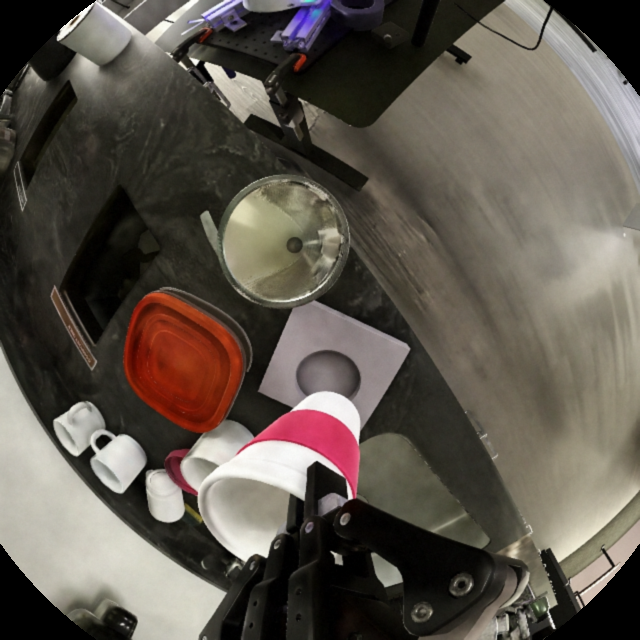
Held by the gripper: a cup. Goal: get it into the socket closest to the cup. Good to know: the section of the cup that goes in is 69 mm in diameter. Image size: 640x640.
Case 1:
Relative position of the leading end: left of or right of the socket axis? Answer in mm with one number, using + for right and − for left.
5
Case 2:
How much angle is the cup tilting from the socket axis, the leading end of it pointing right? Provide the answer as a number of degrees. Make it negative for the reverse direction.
10
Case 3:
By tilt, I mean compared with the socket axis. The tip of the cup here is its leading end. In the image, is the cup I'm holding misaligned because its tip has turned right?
Yes
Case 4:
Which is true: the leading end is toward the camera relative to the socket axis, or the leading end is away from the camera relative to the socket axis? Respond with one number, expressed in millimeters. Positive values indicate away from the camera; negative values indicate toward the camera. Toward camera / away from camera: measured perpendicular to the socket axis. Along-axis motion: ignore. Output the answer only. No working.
28
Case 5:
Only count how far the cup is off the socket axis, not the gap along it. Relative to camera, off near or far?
Far
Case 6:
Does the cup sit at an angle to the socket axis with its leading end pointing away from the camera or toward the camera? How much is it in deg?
8 degrees away
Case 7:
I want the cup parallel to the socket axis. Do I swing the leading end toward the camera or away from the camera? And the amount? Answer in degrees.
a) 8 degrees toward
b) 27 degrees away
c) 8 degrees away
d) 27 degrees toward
a
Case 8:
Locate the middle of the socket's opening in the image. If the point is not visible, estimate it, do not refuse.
(327, 381)
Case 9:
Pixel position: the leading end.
(328, 421)
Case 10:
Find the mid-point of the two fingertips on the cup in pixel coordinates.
(318, 477)
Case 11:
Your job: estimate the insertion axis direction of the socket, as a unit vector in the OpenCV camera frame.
[0.08, -0.22, 0.97]
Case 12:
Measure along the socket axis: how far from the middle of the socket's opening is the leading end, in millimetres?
Can't tell exactly from this far: about 14 to 46 mm. A closer look would settle it.
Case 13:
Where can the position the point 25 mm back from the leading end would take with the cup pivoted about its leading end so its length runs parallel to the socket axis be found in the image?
(326, 435)
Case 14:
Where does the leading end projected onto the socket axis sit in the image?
(325, 397)
